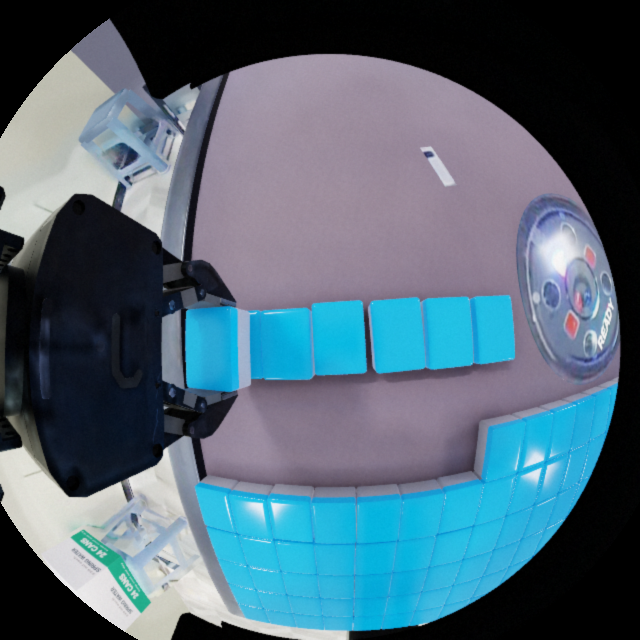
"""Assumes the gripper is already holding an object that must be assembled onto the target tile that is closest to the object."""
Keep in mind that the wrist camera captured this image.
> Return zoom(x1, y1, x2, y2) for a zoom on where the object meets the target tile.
zoom(180, 280, 320, 420)
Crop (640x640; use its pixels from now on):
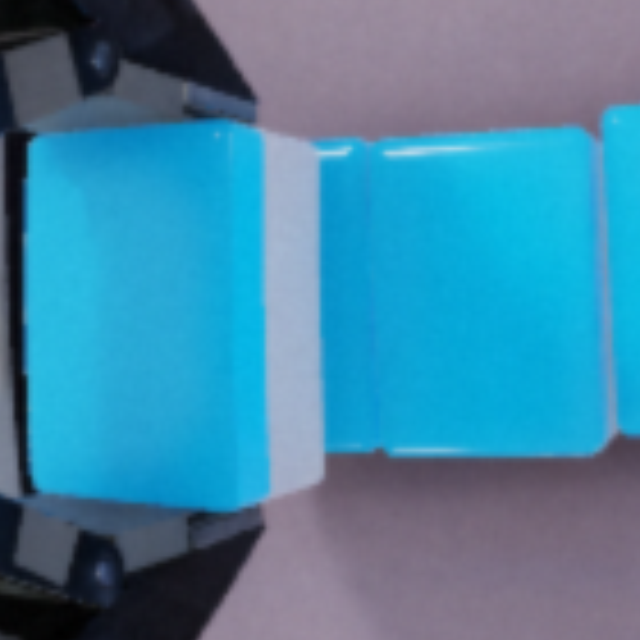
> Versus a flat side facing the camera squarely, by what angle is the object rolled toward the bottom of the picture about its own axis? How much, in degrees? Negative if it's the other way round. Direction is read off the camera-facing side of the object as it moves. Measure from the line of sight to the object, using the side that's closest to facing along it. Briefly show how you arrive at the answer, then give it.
Across its leading end, its midline runs from (220,148) to (226,477)
Square to the camera, that would run from (217,148) to (229,477)
So it's rolled about 1° toward the bottom of the picture
So: 1
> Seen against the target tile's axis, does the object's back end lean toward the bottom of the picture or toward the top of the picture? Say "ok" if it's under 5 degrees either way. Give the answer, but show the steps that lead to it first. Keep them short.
Leading end at (220,313)
20 mm back along its center line: (147,314)
If it were straight, that would be at (156,317)
The difference has a component of 2.8 px toward the top of the picture
At about 7.19 px/mm, that's 2.8 / 7.19 = 0.4 mm
Its back end leans asin(0.4 / 20) = 1° that way, so its leading end points toward the bottom of the picture
So: ok
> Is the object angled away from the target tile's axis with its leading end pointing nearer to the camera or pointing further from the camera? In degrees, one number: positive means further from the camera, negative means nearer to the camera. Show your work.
If it were straight, the object would be seen about 27° from end-on
It's seen about 32° from end-on
Its back end leans 32 - 27 = 5° further from the camera, so its leading end points nearer to the camera
So: -5
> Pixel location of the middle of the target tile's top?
(265,298)
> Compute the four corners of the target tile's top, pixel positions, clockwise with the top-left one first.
(169,149), (364,136), (374,455), (177,449)
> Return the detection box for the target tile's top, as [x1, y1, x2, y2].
[169, 136, 374, 455]
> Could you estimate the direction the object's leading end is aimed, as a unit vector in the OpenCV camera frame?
[0.19, 0.09, 0.98]
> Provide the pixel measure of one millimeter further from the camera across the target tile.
5.4
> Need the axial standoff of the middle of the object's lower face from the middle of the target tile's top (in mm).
12.7
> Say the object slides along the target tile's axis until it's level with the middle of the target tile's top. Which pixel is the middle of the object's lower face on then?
(255,311)
